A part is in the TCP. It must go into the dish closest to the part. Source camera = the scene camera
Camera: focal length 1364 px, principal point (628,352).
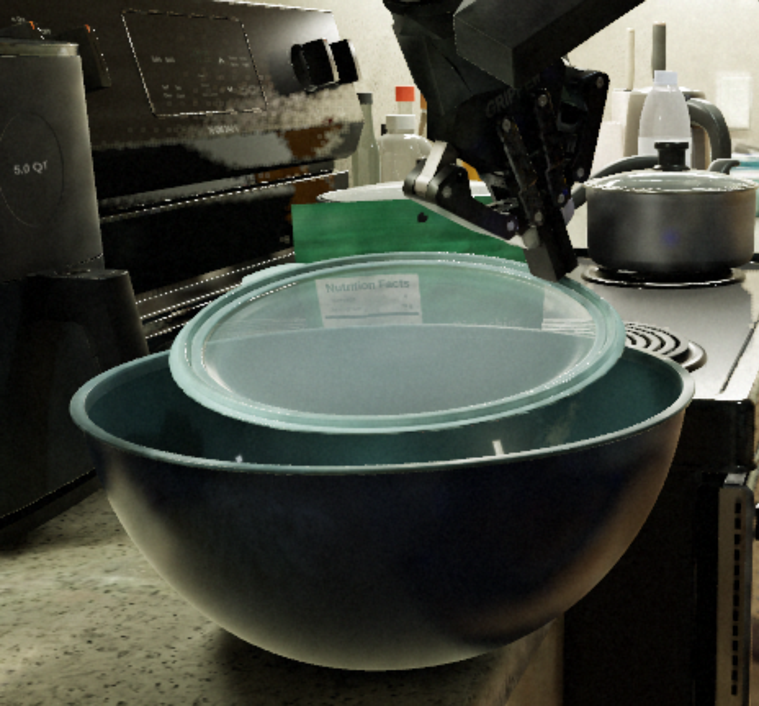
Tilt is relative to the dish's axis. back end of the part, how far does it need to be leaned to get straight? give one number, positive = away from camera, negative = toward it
+11.9°
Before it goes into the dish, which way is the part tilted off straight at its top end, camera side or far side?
Camera side
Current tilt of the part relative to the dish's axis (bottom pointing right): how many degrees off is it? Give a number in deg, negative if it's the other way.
2.2
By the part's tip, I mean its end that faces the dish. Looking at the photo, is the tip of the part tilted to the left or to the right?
To the right.
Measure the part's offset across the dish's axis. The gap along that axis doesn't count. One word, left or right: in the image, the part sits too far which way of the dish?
right
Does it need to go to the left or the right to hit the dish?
left
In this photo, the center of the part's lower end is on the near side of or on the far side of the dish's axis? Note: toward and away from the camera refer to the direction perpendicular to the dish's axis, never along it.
far side
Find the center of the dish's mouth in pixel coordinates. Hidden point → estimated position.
(394,385)
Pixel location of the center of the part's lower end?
(401,343)
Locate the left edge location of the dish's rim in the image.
(91,394)
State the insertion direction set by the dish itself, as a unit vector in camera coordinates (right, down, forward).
[-0.01, 0.98, 0.21]
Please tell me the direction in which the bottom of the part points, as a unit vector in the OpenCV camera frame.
[-0.01, 0.91, 0.41]
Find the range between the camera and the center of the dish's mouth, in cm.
68.3 cm
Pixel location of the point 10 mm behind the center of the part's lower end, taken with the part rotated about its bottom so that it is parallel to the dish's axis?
(400,324)
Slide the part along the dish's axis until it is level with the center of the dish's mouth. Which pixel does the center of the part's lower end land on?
(402,377)
